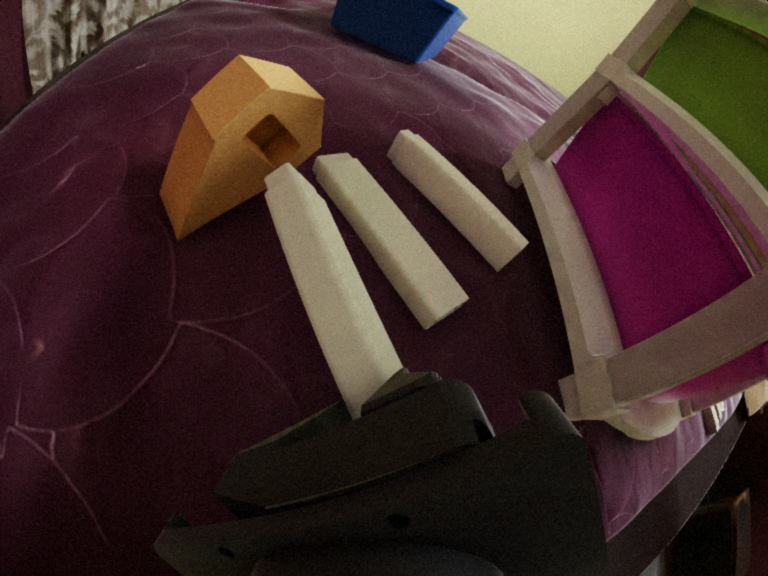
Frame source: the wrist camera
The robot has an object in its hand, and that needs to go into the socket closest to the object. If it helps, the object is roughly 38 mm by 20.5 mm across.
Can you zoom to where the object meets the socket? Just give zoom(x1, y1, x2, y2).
zoom(170, 30, 580, 440)
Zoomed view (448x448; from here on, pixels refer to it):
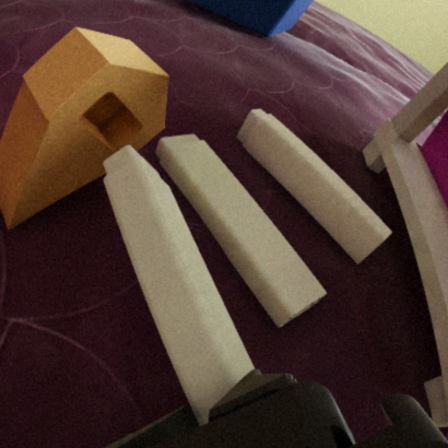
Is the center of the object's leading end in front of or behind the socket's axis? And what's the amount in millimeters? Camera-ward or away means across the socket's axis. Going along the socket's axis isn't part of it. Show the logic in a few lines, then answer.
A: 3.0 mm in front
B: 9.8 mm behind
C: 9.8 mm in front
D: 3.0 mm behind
Leading end at [132, 168], socket at [112, 123]
Gap along the axis ≈ 25.4 mm
Pushed straight in, it lands at [111, 139]
Its miss has a component of 12.1 px away from the viewer
Scale that way ≈ 1.23 px/mm
Offset = 12.1 / 1.23 = 9.8 mm
So: B
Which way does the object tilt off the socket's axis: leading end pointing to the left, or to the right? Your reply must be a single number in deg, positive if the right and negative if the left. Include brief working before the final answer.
Leading end at [132, 168]
50 mm back along its center line: [165, 248]
If it were straight, that would be at [185, 240]
The difference has a component of 21.2 px to the left
At about 2.23 px/mm, that's 21.2 / 2.23 = 9.5 mm
Its rear end leans asin(9.5 / 50) = 11° that way, so its leading end points to the right
So: 11
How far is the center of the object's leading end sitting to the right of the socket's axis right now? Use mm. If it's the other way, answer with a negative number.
-6.0
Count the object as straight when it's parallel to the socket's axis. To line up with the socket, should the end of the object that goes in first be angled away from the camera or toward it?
toward
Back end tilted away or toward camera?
toward
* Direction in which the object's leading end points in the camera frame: [-0.42, -0.86, 0.29]
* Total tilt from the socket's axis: 12°
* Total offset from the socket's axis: 11.5 mm
